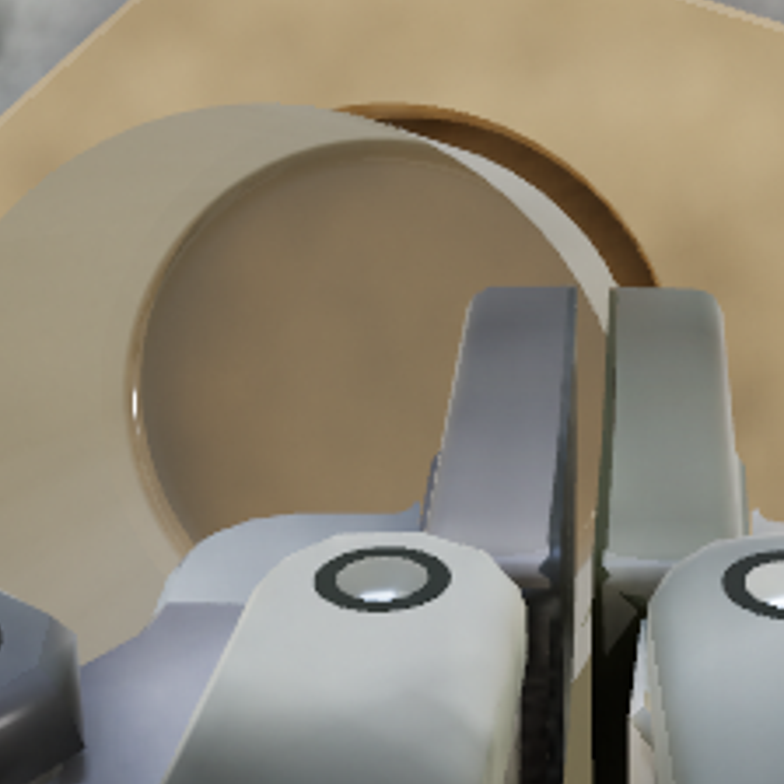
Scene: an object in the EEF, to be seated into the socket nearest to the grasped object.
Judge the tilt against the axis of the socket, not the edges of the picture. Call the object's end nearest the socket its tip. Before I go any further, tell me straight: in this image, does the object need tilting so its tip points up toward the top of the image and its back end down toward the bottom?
No

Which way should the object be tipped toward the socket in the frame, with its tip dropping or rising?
dropping

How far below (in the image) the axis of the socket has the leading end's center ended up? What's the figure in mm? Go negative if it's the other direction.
0.0

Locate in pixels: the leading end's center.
[382, 397]

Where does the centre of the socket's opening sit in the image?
[387, 395]

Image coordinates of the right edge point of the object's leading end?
[642, 400]

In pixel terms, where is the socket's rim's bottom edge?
[387, 687]

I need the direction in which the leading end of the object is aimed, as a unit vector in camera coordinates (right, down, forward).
[0.15, -0.05, 0.99]

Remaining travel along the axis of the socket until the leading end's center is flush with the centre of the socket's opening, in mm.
Unclear from nearly end-on: probably 0 to 16 mm. A side view would help.

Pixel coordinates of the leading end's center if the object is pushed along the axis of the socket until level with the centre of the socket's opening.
[387, 395]

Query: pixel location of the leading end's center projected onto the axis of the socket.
[382, 397]

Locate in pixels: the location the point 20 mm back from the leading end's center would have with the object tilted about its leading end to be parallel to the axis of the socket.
[354, 412]

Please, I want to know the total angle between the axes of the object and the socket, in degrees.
4
